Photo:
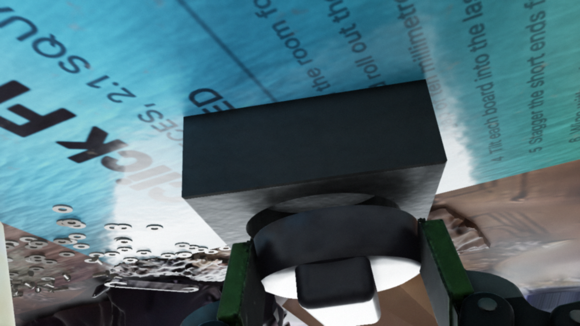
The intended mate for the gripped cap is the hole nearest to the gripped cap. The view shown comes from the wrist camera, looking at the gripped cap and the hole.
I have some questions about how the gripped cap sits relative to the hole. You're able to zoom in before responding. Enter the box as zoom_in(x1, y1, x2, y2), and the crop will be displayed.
zoom_in(220, 36, 510, 326)
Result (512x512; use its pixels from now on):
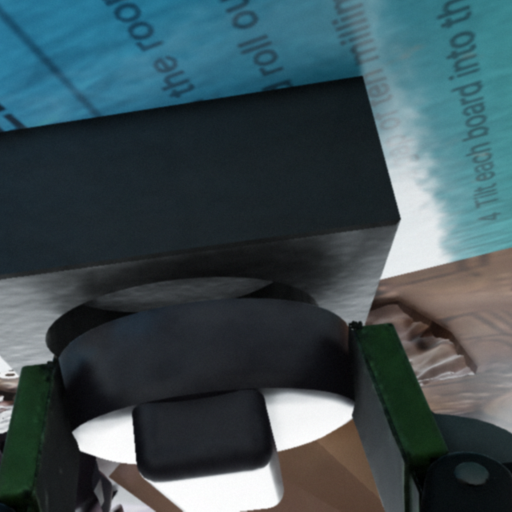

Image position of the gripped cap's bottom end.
[202, 352]

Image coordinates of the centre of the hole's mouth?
[181, 332]

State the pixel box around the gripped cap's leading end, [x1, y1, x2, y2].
[57, 297, 349, 393]

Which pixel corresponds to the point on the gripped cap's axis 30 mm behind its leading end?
[221, 497]

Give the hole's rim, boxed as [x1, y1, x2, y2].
[45, 276, 318, 373]

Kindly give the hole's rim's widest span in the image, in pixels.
274 px

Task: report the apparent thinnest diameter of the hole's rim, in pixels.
92 px

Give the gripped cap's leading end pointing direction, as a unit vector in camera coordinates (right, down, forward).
[-0.08, -0.89, 0.45]

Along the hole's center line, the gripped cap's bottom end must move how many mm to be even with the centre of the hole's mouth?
8.7 mm

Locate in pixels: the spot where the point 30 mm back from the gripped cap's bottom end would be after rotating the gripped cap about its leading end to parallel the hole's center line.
[221, 497]

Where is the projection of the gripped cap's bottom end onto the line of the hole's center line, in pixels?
[186, 368]

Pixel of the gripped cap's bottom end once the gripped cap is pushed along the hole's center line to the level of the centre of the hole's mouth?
[197, 314]

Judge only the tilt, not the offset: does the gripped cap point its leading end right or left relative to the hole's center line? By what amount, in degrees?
Right, 0.1°

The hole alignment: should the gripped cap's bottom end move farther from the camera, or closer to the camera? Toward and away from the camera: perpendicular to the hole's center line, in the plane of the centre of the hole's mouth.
Farther
